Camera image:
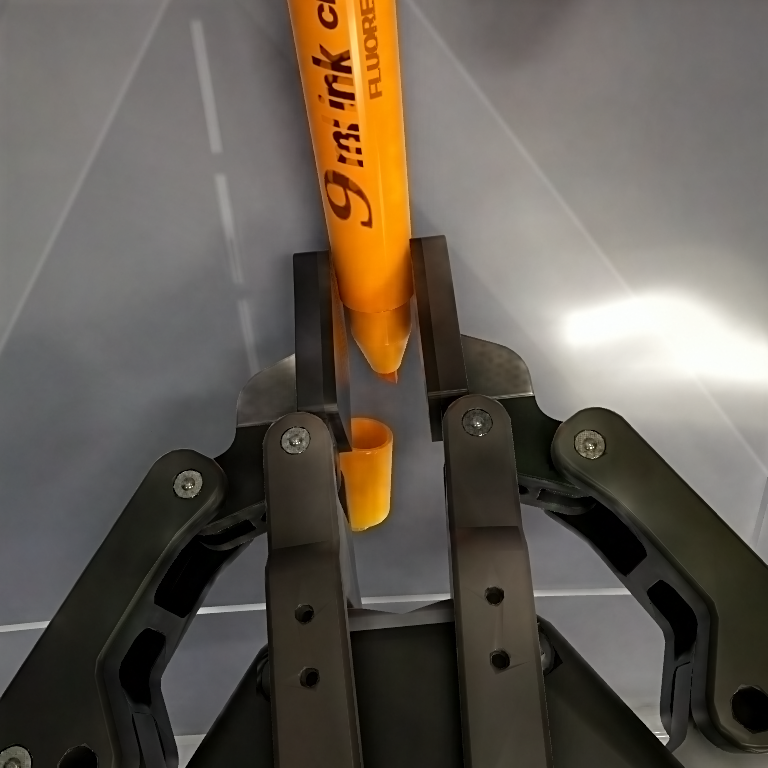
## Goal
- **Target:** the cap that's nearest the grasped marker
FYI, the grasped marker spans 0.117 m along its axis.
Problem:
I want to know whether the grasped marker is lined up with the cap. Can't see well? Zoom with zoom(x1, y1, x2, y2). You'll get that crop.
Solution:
zoom(270, 180, 550, 460)
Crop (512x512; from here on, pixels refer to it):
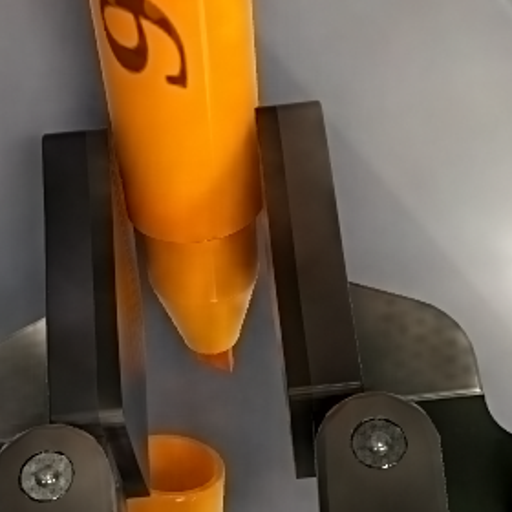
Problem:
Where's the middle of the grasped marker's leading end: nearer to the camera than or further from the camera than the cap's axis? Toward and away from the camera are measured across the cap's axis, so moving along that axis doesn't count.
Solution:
Nearer
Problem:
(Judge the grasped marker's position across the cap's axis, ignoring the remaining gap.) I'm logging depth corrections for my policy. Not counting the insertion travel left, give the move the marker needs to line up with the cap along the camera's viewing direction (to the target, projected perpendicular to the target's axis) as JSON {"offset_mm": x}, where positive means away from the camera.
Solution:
{"offset_mm": 5}
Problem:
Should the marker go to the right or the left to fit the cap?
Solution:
It should go to the left.
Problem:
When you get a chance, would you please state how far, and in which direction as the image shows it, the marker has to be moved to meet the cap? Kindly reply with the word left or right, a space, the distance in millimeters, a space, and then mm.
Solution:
left 6 mm
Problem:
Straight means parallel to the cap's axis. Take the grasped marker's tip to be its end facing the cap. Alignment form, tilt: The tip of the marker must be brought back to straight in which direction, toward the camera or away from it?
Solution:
The tip must be brought back 10.9° toward the camera.
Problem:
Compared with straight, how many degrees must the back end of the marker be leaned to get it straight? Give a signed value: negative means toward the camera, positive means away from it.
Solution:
+10.9°
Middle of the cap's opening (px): (169, 464)
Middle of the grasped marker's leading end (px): (219, 367)
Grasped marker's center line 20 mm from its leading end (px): (205, 244)
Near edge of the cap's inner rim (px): (166, 492)
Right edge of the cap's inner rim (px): (216, 468)
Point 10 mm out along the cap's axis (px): (173, 405)
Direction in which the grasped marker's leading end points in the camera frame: [0.10, 0.75, 0.65]
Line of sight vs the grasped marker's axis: 49.6 degrees
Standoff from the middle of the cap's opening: 20 mm
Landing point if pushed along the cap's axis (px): (208, 486)
